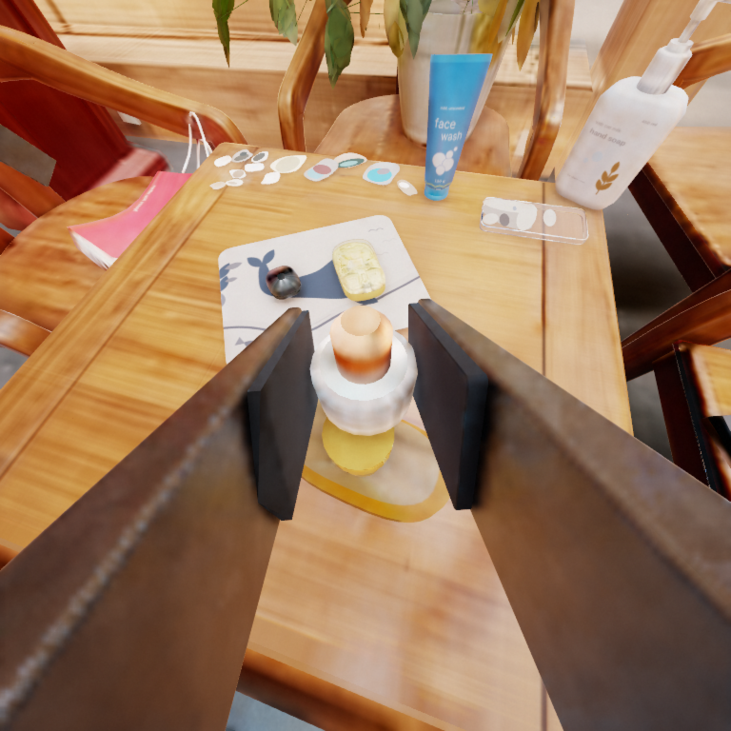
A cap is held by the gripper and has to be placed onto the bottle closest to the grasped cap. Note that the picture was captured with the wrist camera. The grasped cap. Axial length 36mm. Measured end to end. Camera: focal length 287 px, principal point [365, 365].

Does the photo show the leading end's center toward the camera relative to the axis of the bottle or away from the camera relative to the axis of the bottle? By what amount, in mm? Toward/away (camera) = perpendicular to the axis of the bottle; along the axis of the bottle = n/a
away, 11.4 mm
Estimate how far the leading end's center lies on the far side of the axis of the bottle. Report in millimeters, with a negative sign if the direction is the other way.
11.4
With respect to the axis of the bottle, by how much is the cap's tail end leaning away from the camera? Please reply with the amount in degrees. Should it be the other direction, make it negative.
5
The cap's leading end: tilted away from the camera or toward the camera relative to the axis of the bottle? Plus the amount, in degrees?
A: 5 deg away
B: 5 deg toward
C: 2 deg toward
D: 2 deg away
B
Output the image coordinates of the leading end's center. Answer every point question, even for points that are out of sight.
[365, 391]
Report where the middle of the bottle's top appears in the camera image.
[358, 431]
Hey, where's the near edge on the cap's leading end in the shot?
[373, 435]
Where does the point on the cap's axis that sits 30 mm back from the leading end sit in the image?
[361, 336]
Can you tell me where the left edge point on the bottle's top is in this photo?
[321, 438]
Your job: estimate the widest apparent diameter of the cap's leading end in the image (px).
91 px
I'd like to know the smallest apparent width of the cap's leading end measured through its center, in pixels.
81 px
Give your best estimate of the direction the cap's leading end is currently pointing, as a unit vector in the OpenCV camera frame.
[0.04, 0.53, 0.85]
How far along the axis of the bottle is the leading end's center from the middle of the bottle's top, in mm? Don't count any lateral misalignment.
Unclear from nearly end-on: roughly 2 to 13 mm. A side view would help.
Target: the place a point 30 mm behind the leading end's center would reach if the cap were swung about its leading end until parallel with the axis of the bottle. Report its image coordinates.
[361, 346]
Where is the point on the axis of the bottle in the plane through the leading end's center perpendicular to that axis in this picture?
[356, 426]
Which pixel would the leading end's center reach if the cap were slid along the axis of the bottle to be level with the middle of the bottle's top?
[366, 398]
